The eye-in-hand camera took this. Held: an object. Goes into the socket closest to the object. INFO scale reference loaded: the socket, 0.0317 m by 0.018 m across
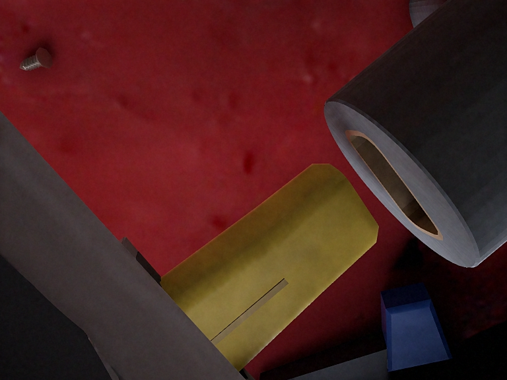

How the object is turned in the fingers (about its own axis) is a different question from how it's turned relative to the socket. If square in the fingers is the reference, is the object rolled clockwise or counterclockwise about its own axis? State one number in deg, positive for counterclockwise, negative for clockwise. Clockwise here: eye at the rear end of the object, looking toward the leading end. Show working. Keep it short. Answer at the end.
Across its leading end, its midline runs from [333, 164] to [373, 225]
Square in the fingers, that would run from [326, 160] to [380, 230]
So it's rolled about 20° clockwise
Answer: -20

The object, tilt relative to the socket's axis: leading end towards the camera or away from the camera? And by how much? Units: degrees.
0°

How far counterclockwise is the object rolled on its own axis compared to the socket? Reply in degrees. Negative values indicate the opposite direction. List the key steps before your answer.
Across its leading end, its midline runs from [333, 164] to [373, 225]
Matched to the socket, that would run from [327, 160] to [380, 230]
So it's rolled about 19° clockwise
Answer: -19

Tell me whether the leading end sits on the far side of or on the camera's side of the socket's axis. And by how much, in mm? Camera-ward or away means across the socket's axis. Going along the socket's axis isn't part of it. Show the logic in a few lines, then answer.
Leading end at [354, 196], socket at [392, 184]
Gap along the axis ≈ 8.4 mm
Pushed straight in, it lands at [378, 175]
Its miss has a component of 4.3 px away from the camera
Scale that way ≈ 0.89 px/mm
Offset = 4.3 / 0.89 = 4.8 mm
Answer: 4.8 mm to the far side
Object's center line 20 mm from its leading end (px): [295, 244]
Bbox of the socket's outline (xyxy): [350, 135, 437, 234]
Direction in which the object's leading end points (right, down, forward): [0.77, -0.64, 0.02]
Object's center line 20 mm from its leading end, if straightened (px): [295, 244]
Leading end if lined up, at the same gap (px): [367, 206]
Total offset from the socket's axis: 6.3 mm
